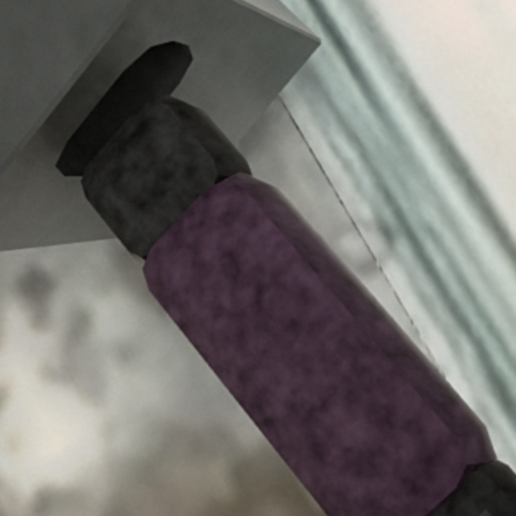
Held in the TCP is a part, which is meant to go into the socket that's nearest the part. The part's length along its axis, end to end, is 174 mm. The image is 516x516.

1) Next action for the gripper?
Swing the part's back end 6° up in the image and 11° away from the camera, pivoting on its leading end. Move the part 2.0 mm up in the image and 2.4 mm toward the camera. Then guide it straight in.
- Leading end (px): (130, 136)
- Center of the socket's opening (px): (126, 110)
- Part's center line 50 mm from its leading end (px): (378, 438)
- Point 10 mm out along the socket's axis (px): (183, 165)
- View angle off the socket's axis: 69°
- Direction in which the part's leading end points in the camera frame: [-0.64, -0.73, 0.24]
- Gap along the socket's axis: 1.8 mm
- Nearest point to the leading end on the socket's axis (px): (136, 120)
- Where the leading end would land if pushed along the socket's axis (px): (120, 127)
